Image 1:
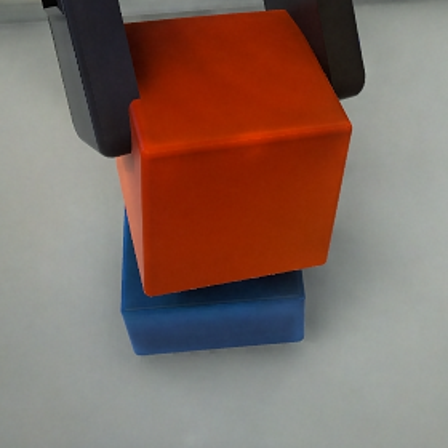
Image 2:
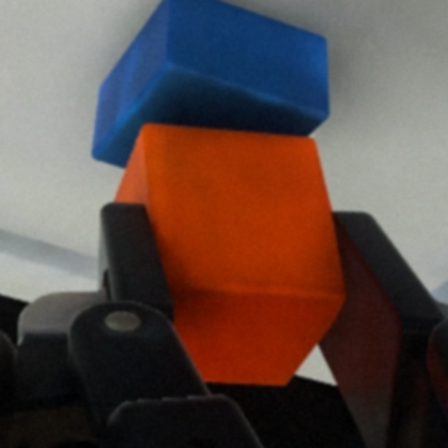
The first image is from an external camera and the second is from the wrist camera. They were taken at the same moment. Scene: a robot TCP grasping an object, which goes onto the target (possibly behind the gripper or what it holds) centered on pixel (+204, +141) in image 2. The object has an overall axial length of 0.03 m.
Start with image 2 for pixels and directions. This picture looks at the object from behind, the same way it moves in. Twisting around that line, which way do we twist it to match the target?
Clockwise.

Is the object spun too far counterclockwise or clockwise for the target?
Counterclockwise

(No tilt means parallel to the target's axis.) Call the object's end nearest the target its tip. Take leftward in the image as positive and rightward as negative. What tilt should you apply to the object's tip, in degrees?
-9°

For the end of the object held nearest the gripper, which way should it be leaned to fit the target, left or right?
left

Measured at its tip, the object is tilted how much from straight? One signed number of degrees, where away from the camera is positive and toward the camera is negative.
+4°

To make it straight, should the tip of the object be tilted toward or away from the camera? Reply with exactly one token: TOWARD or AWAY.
TOWARD

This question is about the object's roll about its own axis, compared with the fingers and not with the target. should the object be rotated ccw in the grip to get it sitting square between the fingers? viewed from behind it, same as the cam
yes

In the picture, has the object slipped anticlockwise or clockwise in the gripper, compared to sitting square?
clockwise

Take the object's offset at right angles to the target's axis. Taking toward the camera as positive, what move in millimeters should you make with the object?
3.2 mm

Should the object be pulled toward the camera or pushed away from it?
pulled
